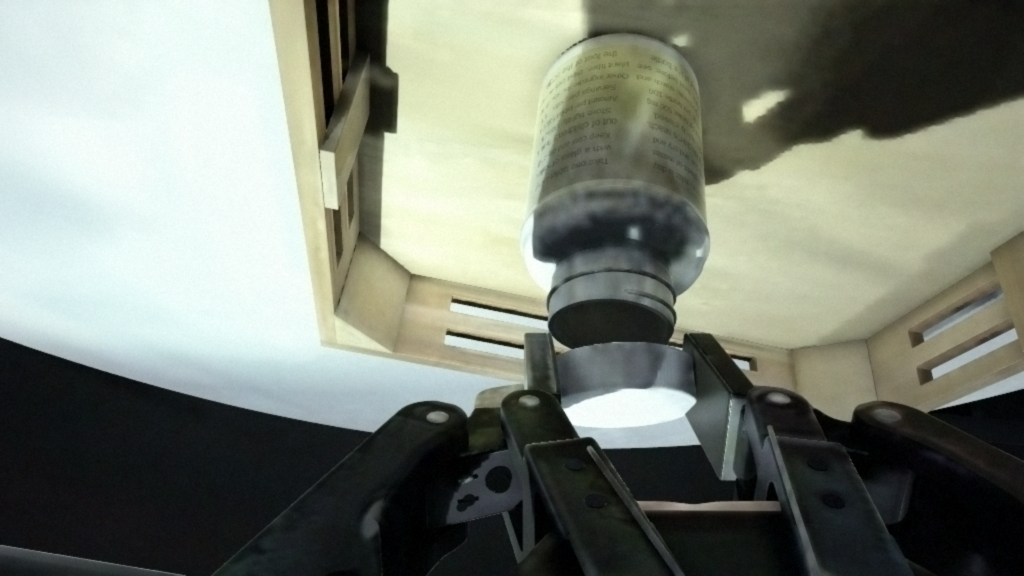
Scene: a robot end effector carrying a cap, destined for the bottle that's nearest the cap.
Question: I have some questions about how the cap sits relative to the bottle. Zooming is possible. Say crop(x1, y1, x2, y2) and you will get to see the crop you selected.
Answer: crop(470, 250, 730, 510)
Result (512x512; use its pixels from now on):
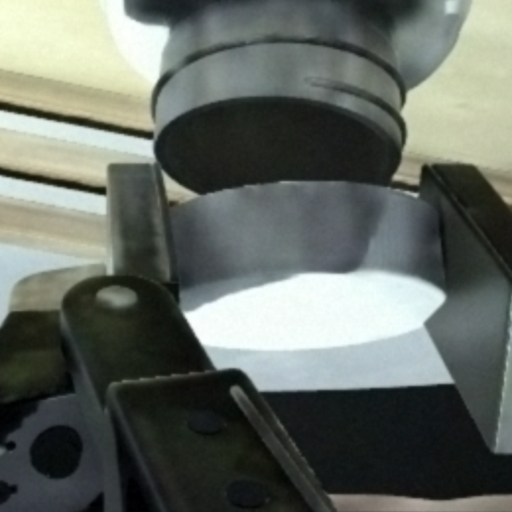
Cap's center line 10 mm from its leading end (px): (295, 305)
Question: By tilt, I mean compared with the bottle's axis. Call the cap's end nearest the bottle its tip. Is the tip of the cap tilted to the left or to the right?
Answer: The tip is tilted to the left.
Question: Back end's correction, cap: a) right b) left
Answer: b
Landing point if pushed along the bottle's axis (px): (291, 158)
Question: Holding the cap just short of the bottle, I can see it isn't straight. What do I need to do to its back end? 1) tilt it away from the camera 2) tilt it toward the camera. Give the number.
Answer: 2
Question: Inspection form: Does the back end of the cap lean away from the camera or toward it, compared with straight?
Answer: The back end leans 6° away from the camera.
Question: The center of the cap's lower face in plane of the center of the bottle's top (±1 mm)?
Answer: No
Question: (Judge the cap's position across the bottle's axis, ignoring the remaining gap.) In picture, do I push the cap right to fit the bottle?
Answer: No
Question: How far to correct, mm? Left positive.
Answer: 2 mm
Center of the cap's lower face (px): (289, 233)
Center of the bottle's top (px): (275, 158)
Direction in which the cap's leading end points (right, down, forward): [0.00, -0.90, 0.44]
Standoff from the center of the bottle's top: 12 mm
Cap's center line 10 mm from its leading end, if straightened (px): (287, 302)
